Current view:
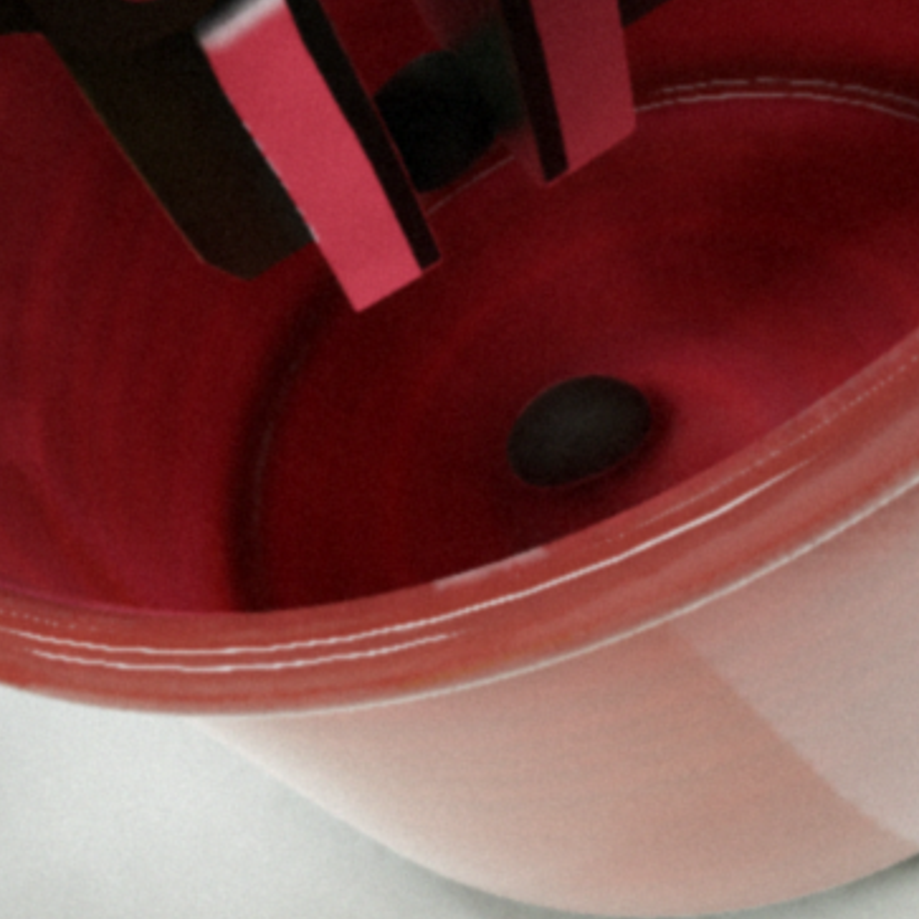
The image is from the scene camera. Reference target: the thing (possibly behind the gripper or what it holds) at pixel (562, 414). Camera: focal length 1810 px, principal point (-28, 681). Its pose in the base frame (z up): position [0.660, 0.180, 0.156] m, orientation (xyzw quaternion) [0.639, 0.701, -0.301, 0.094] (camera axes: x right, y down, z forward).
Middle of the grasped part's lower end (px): (435, 137)
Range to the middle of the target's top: 16.4 cm
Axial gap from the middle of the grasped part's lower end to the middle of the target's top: 34.1 mm
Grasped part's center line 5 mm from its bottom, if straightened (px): (412, 97)
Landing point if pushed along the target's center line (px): (559, 352)
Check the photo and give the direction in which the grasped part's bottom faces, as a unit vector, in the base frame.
[-0.06, -0.06, -1.00]
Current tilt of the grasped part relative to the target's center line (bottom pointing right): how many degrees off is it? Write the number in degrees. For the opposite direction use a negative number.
-1
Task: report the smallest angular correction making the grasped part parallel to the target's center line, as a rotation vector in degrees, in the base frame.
[4, -4, 0]
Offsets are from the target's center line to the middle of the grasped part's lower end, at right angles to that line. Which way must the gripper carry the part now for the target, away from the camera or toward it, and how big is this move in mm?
Toward the camera, 5.5 mm.
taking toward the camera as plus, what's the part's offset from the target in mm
-5.5 mm
